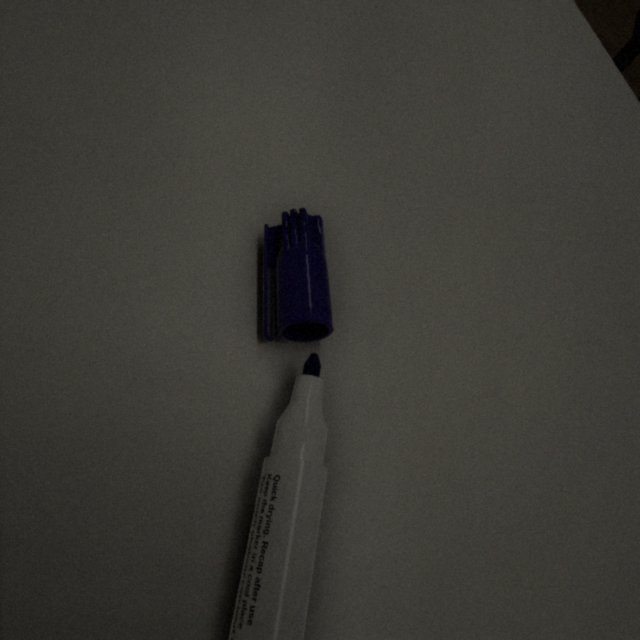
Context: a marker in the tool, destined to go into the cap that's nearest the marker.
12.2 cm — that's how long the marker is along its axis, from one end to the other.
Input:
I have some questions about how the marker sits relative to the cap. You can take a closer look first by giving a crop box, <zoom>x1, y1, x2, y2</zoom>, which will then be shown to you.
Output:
<zoom>150, 270, 360, 480</zoom>
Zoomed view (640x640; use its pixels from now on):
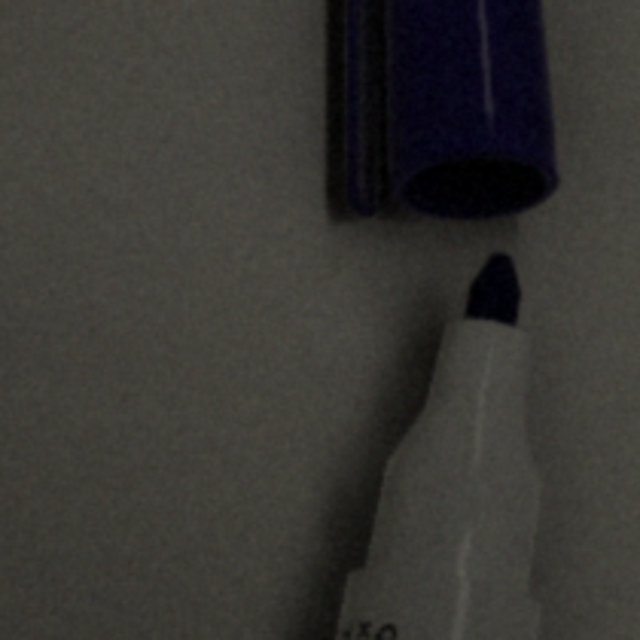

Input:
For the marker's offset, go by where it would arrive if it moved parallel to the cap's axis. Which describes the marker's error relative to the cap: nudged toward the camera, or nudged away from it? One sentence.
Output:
It's nudged toward the camera.

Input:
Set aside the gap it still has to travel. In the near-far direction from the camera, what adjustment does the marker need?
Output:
Move it farther from the camera.

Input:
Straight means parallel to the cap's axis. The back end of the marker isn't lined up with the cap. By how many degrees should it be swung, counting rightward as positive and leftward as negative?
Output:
+12°

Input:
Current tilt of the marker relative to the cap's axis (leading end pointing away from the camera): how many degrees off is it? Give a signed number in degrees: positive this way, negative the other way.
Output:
1
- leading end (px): (502,252)
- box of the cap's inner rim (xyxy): [402, 158, 546, 217]
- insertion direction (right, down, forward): [-0.07, -0.90, 0.43]
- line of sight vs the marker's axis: 68°
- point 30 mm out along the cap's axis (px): (494,518)
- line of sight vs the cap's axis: 66°
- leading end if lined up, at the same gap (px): (480,276)
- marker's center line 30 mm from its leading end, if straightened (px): (526,616)
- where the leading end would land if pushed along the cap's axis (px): (495,162)
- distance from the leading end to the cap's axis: 5.8 mm
